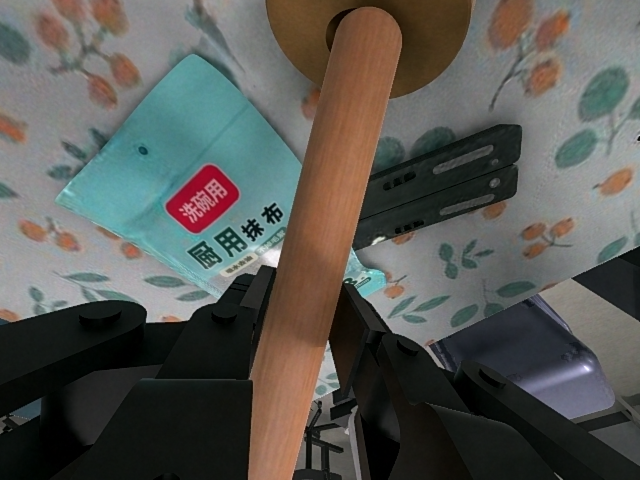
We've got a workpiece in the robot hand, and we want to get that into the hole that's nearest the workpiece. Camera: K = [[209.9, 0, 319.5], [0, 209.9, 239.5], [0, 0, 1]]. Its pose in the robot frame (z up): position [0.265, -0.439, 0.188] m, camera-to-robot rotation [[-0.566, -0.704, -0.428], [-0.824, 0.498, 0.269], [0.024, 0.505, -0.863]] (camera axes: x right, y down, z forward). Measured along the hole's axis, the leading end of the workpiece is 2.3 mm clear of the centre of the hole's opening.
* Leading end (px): (369, 38)
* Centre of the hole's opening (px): (359, 44)
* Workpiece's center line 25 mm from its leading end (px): (353, 102)
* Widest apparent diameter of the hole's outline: 71 px
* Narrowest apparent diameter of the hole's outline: 61 px
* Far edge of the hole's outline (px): (354, 69)
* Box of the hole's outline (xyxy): [325, 7, 395, 70]
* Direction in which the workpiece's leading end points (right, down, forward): [0.24, -0.97, -0.04]
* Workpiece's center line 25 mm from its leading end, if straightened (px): (353, 104)
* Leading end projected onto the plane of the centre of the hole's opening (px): (370, 32)
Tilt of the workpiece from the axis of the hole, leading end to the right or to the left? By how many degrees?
Right, 1.0°
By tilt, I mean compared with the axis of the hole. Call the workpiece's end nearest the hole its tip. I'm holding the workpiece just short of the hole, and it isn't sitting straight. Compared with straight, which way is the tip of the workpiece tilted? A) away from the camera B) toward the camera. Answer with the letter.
A
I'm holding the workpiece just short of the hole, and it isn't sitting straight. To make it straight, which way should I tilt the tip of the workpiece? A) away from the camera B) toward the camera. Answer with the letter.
B
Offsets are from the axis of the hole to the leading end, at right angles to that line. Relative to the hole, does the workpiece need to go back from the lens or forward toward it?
Back from the lens, 6.4 mm.
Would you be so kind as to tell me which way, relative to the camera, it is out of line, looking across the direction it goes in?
Toward the camera
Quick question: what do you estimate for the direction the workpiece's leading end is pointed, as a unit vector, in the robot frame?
[0.56, -0.69, -0.45]
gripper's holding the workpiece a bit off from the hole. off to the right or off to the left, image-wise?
to the right
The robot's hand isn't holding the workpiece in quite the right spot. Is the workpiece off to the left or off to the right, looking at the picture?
It's off to the right.
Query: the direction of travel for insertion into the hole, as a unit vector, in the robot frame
[0.59, -0.69, -0.41]
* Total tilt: 3.3°
